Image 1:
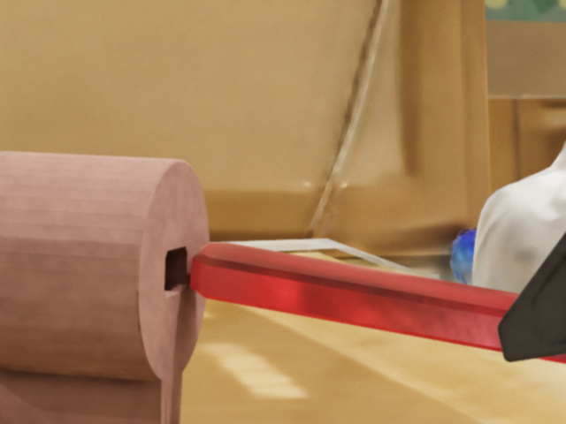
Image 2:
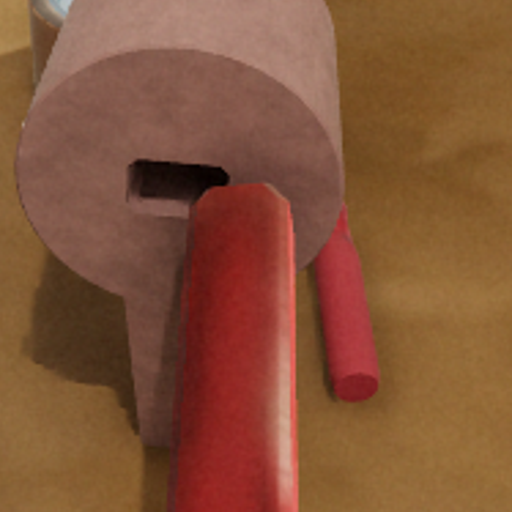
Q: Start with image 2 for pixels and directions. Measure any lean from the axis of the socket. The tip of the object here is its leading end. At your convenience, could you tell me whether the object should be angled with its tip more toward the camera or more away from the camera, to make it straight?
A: Away
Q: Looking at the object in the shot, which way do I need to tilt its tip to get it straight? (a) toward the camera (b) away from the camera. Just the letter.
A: b
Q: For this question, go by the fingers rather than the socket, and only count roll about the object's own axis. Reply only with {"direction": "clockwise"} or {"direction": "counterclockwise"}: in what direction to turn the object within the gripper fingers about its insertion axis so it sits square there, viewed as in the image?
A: {"direction": "clockwise"}
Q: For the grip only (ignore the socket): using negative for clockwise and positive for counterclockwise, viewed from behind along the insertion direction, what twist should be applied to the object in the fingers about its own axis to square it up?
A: -10°
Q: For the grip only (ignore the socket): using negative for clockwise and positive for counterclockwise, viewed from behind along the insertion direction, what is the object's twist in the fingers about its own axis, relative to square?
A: 10°
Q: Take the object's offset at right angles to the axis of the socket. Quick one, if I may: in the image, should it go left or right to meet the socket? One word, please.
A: left
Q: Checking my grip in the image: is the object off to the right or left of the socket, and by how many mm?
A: Right, 14.2 mm
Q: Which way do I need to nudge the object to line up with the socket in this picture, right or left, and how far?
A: Left, 14.2 mm
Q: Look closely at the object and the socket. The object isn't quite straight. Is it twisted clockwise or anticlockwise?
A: anticlockwise
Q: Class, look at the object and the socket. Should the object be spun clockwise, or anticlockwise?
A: clockwise
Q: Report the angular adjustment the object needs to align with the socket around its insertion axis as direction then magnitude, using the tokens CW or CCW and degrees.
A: CW 12
